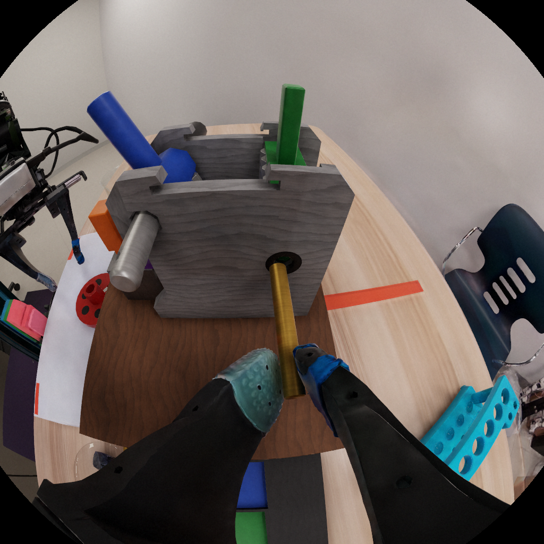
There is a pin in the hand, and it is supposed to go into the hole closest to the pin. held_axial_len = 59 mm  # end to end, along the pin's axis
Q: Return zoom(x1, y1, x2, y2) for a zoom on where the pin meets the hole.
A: zoom(220, 230, 330, 340)
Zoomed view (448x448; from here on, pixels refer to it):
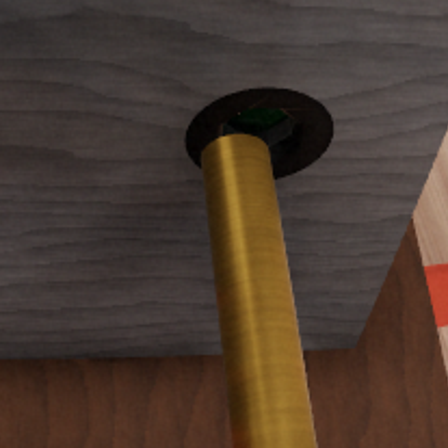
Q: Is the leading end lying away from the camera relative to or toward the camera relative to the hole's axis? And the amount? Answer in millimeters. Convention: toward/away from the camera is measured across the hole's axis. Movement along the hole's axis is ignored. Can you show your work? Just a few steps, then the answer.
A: Leading end at (234, 152), hole at (260, 136)
Gap along the axis ≈ 3.4 mm
Pushed straight in, it lands at (232, 129)
Its miss has a component of 9.6 px toward the camera
Scale that way ≈ 5.23 px/mm
Offset = 9.6 / 5.23 = 1.8 mm
So: Toward, 1.8 mm
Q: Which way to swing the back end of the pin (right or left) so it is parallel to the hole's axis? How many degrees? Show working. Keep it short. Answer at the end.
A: Leading end at (234, 152)
30 mm back along its center line: (266, 388)
If it were straight, that would be at (254, 392)
The difference has a component of 12.8 px right
At about 10.11 px/mm, that's 12.8 / 10.11 = 1.3 mm
Its back end leans asin(1.3 / 30) = 2° that way, so its leading end points left
So: Left, 2 degrees
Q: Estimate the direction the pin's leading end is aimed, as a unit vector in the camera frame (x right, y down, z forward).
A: [-0.09, -0.79, 0.61]
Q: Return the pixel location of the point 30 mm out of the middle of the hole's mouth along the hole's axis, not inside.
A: (283, 365)
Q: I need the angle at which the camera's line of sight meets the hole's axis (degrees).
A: 52 degrees
